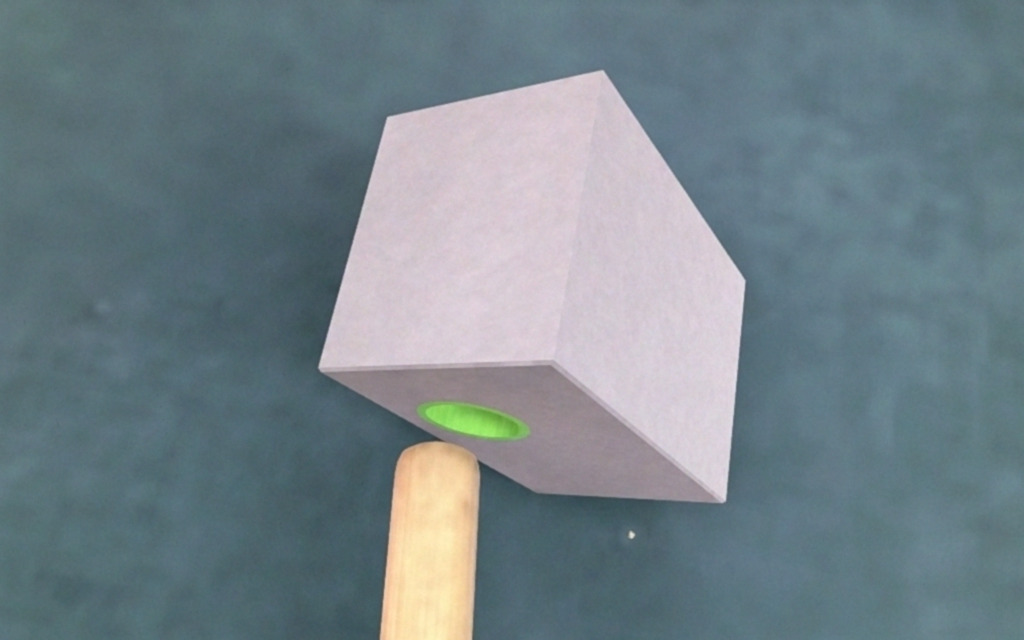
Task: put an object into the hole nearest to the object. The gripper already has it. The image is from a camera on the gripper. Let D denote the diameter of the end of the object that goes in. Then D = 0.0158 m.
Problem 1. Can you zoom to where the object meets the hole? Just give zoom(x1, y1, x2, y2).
zoom(280, 330, 590, 640)
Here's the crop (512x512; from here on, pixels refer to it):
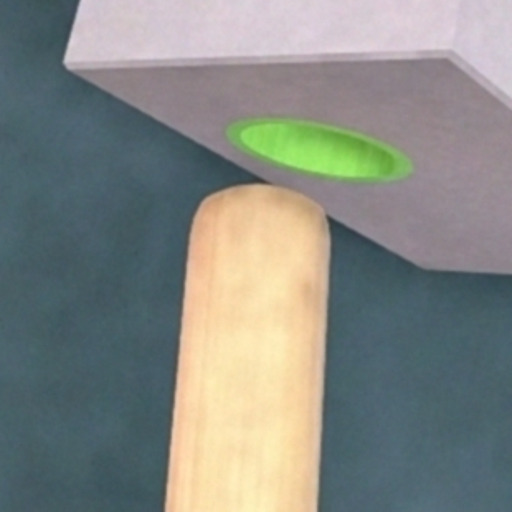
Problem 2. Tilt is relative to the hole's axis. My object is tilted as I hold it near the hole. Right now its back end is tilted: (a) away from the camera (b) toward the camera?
b
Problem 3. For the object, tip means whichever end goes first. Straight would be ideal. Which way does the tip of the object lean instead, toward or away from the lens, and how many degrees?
Away from the lens, 9°
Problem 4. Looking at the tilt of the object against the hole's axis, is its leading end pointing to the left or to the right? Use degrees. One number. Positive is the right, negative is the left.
-7
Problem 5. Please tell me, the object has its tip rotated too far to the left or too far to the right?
Too far to the left.
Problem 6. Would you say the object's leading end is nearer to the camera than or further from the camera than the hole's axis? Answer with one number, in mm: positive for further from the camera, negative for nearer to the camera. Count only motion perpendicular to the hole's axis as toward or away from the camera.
-0.2
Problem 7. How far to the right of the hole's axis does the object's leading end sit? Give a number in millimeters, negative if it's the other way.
-5.1
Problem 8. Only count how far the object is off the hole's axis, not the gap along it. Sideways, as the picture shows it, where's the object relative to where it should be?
Too far left
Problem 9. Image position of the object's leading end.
[263, 199]
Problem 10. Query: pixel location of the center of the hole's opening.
[319, 151]
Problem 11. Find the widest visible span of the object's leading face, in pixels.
123 px
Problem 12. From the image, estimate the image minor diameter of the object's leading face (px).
46 px
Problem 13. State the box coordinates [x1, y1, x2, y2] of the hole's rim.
[240, 123, 397, 176]
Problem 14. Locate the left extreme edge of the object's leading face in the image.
[201, 194]
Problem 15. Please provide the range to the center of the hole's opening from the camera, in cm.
17.3 cm
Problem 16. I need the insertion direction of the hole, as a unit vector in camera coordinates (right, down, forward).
[0.18, -0.91, 0.38]
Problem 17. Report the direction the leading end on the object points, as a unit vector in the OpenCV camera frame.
[0.03, -0.86, 0.50]
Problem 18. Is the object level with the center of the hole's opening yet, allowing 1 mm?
No
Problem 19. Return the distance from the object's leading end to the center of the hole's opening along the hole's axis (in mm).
6.8 mm
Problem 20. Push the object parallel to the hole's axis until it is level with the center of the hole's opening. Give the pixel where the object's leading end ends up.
[275, 142]
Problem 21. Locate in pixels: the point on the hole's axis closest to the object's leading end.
[308, 208]
